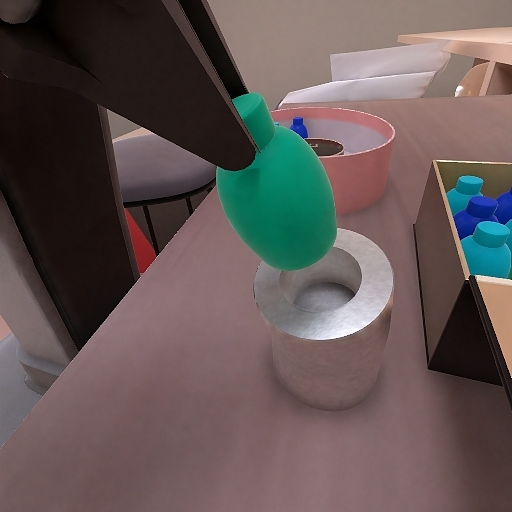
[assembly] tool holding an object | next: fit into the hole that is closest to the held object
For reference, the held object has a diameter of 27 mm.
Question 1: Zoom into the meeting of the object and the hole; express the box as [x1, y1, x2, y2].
[190, 120, 460, 390]
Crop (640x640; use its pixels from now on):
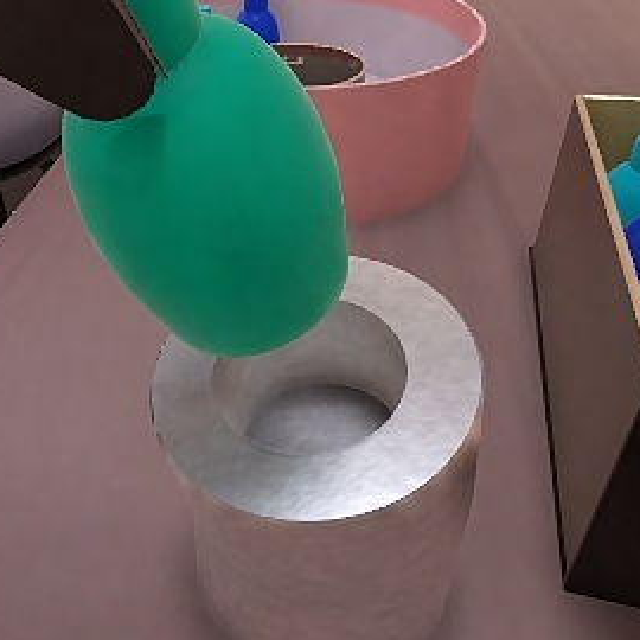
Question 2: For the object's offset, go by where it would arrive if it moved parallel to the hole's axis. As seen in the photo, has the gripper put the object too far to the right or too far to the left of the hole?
It has put it too far to the left.
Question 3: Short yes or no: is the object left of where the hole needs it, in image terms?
Yes
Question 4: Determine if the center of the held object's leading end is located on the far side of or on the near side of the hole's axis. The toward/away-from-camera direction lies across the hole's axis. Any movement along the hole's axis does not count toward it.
Near side
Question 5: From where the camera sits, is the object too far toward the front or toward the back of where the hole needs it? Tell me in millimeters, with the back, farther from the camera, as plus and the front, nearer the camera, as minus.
-3.9 mm
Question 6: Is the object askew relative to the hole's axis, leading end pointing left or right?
Right
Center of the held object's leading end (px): [256, 286]
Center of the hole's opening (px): [305, 370]
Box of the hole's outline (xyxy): [211, 297, 407, 454]
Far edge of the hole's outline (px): [288, 300]
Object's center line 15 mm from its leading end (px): [211, 198]
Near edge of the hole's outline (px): [326, 453]
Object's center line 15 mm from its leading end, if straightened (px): [232, 193]
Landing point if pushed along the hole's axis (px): [284, 396]
